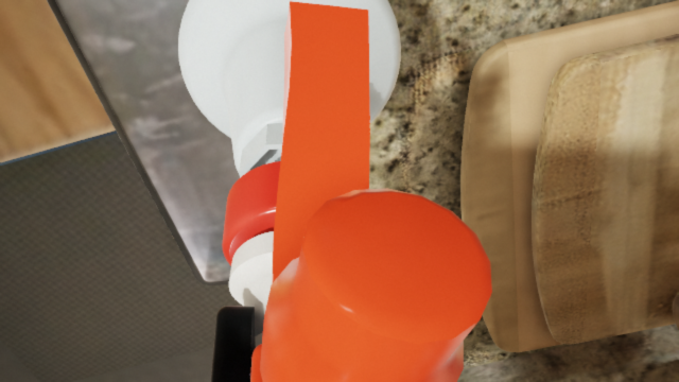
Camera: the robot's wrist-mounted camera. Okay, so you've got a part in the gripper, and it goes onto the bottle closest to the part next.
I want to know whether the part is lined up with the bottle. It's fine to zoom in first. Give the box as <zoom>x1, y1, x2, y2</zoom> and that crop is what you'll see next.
<zoom>90, 32, 440, 382</zoom>
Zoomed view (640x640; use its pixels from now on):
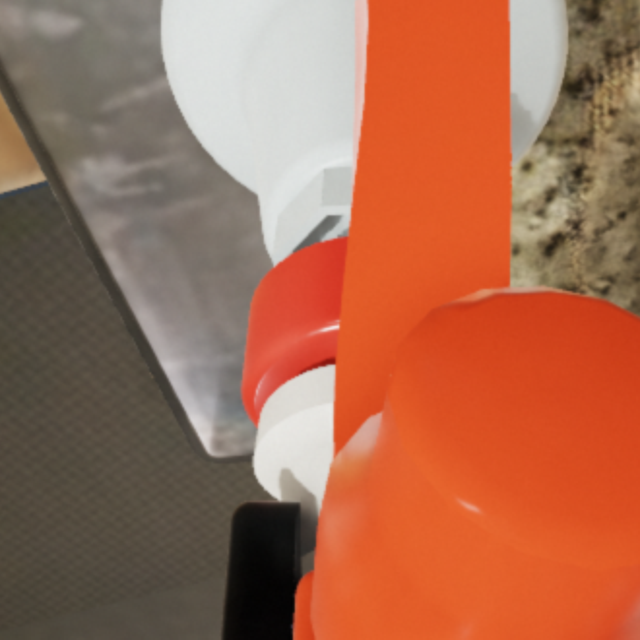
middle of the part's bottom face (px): (370, 321)
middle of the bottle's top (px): (368, 283)
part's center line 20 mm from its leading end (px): (370, 440)
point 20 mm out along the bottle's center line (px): (368, 372)
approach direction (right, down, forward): [-0.07, -0.57, 0.82]
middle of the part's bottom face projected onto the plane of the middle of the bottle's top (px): (370, 299)
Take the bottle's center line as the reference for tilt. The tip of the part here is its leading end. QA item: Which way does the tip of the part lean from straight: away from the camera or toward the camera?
The tip leans 12° toward the camera.
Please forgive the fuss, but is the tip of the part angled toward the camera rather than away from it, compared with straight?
Yes
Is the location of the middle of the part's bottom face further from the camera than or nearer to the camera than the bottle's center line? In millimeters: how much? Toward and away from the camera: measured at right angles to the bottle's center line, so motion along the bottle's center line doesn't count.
further, 2.8 mm
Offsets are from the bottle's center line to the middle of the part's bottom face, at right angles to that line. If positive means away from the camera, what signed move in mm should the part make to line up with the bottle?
-2.8 mm
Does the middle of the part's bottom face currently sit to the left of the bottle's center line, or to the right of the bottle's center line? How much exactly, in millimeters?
right, 0.3 mm
